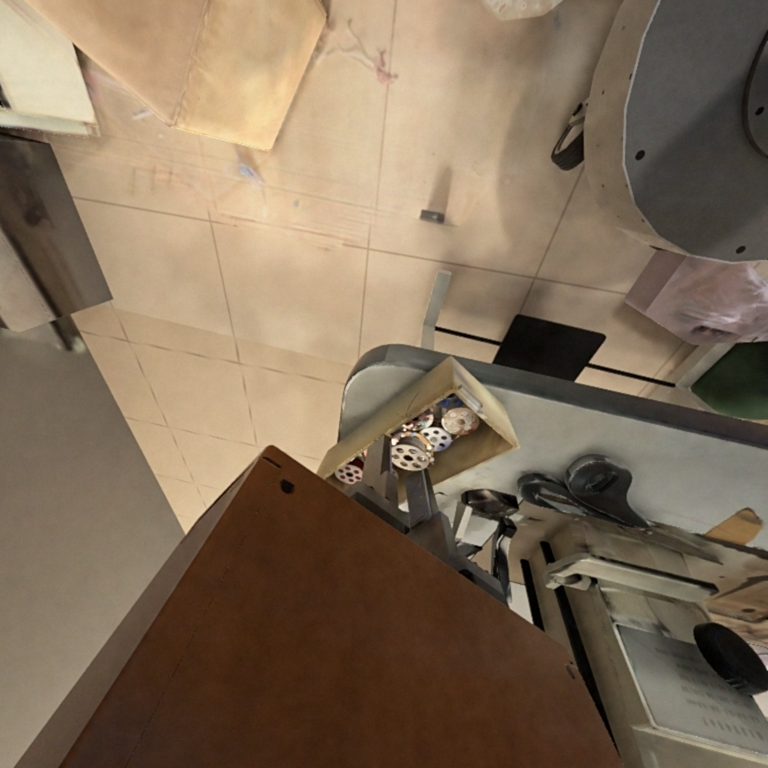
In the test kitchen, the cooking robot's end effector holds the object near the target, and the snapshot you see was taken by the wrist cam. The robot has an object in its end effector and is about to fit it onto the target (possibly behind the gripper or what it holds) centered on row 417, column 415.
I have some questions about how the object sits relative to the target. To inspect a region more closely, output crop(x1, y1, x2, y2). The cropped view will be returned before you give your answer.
crop(330, 360, 440, 470)
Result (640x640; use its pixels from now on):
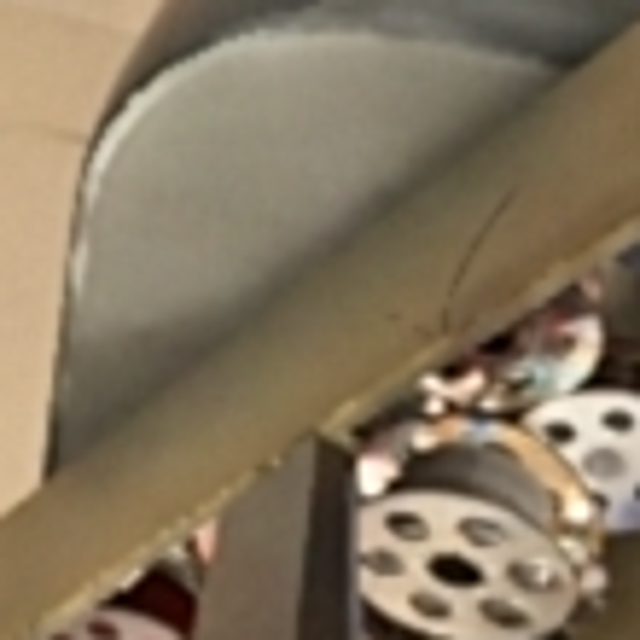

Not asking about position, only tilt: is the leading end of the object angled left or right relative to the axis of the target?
Right

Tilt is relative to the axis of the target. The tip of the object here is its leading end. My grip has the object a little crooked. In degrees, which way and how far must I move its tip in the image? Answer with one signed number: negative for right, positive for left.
6.4°

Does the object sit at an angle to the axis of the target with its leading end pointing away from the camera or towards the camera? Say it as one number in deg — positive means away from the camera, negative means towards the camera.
-5.9

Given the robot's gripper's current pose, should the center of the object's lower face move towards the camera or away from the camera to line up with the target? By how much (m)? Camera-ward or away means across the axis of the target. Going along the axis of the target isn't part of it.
Away, 0.0020 m

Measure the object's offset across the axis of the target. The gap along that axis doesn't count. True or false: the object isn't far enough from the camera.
True
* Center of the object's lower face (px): [474, 488]
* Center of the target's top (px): [495, 334]
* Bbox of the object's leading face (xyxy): [359, 408, 592, 561]
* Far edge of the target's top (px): [487, 410]
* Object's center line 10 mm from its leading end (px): [455, 562]
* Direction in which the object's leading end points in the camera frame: [0.27, -0.64, 0.72]
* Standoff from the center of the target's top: 0.0278 m
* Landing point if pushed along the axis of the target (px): [492, 322]
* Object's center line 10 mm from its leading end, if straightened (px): [466, 558]
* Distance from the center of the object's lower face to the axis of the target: 0.0020 m
